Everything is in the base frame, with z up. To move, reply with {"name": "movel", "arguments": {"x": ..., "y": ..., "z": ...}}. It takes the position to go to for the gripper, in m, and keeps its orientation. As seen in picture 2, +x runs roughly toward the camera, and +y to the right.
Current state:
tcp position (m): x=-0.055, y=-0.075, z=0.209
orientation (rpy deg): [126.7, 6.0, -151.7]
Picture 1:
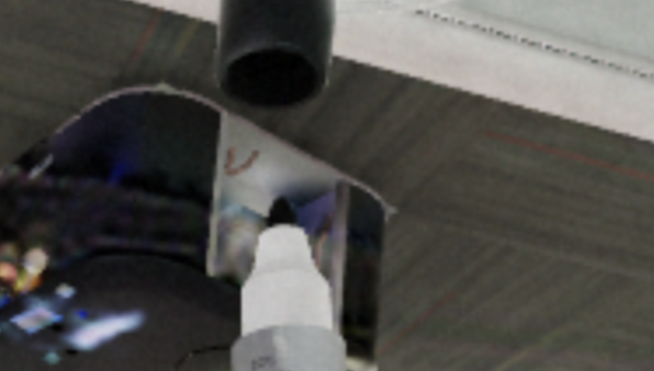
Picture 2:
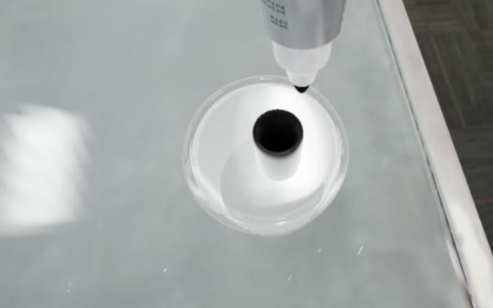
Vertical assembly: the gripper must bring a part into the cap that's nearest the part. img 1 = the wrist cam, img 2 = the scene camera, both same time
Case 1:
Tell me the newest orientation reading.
[126.7, 6.0, -151.7]
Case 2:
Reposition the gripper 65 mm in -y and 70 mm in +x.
{"name": "movel", "arguments": {"x": 0.015, "y": -0.140, "z": 0.209}}
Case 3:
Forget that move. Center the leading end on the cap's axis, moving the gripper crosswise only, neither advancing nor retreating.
{"name": "movel", "arguments": {"x": -0.048, "y": -0.081, "z": 0.209}}
